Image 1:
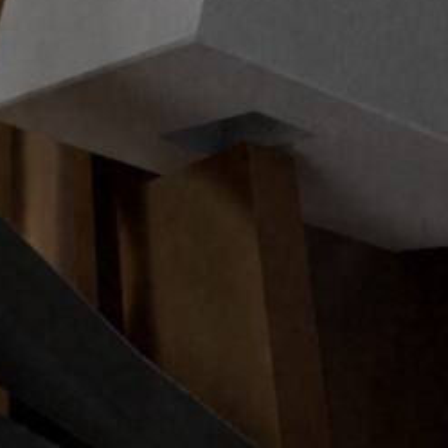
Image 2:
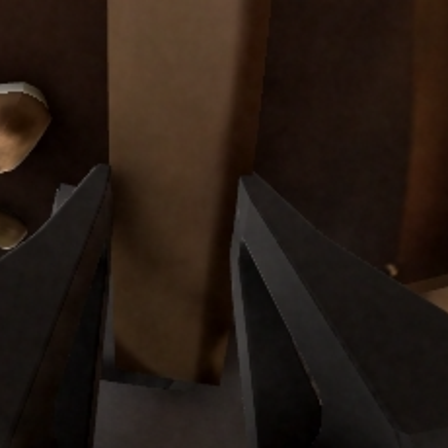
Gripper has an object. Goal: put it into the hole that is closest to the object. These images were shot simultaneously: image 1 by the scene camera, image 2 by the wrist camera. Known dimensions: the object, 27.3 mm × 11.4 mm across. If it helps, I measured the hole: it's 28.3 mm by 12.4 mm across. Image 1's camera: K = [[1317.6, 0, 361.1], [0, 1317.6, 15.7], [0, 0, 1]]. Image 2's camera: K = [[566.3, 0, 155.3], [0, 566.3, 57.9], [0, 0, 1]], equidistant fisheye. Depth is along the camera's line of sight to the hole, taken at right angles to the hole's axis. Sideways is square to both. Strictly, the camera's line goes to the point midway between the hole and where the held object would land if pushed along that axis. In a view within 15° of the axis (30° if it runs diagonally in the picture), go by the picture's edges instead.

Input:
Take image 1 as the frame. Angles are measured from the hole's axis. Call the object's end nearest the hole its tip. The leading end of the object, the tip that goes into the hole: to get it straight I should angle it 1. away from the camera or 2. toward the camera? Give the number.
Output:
2
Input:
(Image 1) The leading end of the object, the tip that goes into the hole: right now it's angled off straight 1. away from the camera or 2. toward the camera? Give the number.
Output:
1
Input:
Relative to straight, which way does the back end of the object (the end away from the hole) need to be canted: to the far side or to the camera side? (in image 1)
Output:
Far side
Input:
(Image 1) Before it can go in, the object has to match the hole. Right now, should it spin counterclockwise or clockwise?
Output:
counterclockwise
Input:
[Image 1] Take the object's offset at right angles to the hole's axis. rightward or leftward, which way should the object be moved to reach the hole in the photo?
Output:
rightward
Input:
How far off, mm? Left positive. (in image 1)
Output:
3.5 mm
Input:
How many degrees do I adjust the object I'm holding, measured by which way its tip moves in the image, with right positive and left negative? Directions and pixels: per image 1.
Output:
16°
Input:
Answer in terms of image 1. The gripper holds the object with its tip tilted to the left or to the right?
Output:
The tip is tilted to the left.
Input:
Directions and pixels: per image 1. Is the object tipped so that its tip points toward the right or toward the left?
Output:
Its tip points toward the left.
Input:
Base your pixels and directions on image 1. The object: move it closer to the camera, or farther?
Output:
Closer
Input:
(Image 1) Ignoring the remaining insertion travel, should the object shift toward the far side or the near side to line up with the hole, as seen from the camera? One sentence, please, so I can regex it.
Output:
It should shift toward the near side.
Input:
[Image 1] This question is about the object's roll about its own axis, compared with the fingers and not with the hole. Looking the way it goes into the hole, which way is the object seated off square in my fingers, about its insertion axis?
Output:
Clockwise
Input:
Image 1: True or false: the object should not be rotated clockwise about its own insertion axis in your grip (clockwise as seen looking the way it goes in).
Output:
True
